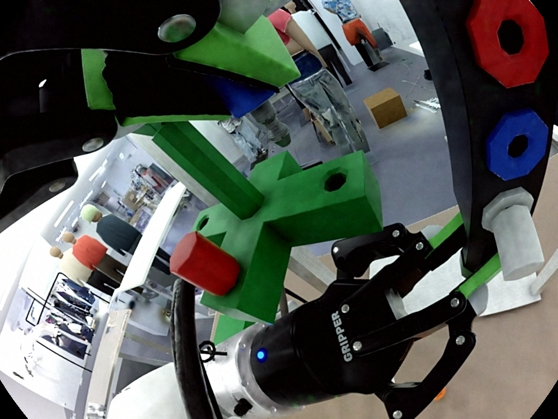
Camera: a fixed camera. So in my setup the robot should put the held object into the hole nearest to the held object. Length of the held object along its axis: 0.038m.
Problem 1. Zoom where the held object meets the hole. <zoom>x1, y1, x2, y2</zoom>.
<zoom>190, 50, 370, 230</zoom>
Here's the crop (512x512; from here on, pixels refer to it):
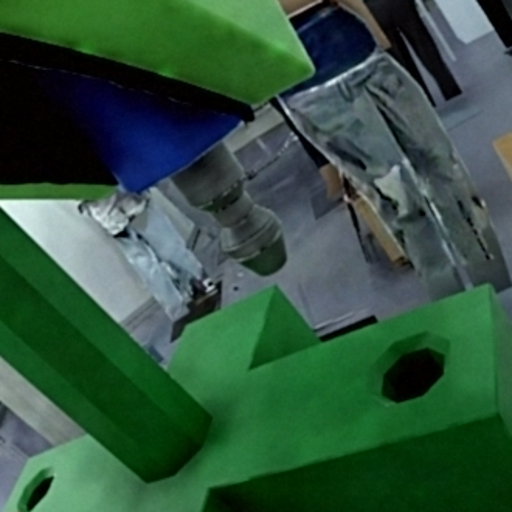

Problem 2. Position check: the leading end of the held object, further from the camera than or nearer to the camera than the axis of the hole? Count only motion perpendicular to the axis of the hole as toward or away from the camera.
Further

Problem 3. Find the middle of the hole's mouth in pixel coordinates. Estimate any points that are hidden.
(407, 367)

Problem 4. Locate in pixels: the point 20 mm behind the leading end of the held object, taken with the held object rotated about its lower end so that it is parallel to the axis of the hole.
(163, 134)

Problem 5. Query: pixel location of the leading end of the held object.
(274, 267)

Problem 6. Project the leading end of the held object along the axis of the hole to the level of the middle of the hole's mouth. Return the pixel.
(365, 384)

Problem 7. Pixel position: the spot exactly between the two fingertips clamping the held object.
(143, 59)

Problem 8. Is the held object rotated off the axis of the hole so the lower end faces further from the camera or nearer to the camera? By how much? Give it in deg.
0°

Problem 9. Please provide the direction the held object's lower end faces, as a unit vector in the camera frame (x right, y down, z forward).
[0.54, 0.62, 0.56]

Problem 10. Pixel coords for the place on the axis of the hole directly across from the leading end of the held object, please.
(320, 243)

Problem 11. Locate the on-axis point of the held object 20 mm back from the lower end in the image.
(172, 127)

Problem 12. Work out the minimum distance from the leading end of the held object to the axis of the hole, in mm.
6 mm

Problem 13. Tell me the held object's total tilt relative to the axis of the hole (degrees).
3°
